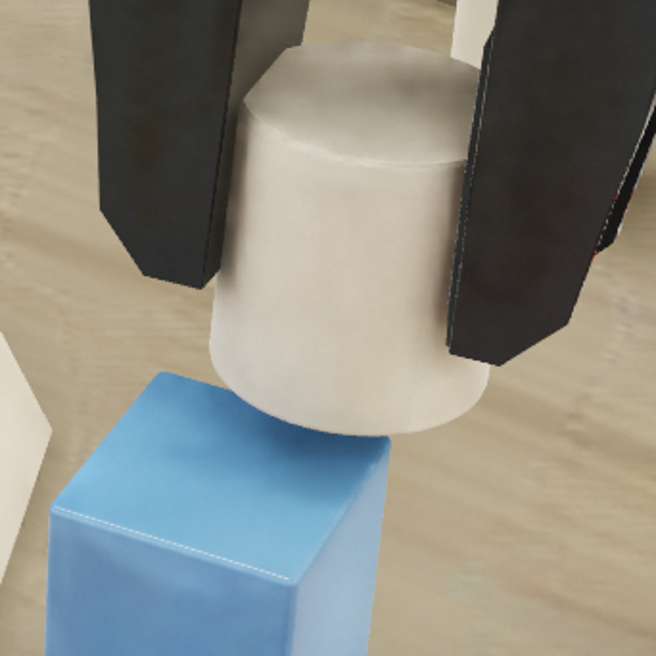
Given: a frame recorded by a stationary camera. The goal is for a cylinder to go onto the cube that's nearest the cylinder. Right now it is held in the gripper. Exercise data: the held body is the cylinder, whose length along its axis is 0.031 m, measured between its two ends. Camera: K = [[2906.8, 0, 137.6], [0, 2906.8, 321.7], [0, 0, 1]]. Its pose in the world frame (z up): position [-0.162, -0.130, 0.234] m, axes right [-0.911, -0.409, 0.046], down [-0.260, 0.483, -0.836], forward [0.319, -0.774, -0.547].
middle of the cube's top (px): [224, 469]
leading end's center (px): [347, 365]
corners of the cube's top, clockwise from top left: [158, 365], [396, 434], [296, 585], [43, 506]
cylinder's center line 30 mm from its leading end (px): [381, 105]
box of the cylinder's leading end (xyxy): [209, 296, 486, 439]
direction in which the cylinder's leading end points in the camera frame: [-0.07, 0.87, 0.49]
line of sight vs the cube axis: 54°
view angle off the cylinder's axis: 60°
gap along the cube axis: 0.0071 m
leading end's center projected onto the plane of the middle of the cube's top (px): [342, 420]

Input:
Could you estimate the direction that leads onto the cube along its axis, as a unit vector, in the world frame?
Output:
[0.00, 0.00, -1.00]

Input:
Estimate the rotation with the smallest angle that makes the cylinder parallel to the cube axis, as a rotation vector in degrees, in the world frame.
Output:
[-4, 0, 0]

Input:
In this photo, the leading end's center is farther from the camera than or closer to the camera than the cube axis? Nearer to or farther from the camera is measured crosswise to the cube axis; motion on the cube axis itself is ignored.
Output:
farther

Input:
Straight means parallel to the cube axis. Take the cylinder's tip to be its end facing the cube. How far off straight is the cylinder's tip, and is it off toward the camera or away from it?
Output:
4°, toward the camera

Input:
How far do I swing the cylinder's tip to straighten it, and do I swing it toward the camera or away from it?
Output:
4°, away from the camera

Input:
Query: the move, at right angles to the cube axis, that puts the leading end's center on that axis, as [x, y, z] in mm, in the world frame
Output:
[7.7, 13.9, 0.0]

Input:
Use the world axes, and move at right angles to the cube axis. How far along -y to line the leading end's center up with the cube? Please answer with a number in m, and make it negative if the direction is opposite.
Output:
-0.0139

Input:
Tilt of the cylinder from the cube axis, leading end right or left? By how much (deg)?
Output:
left, 1°
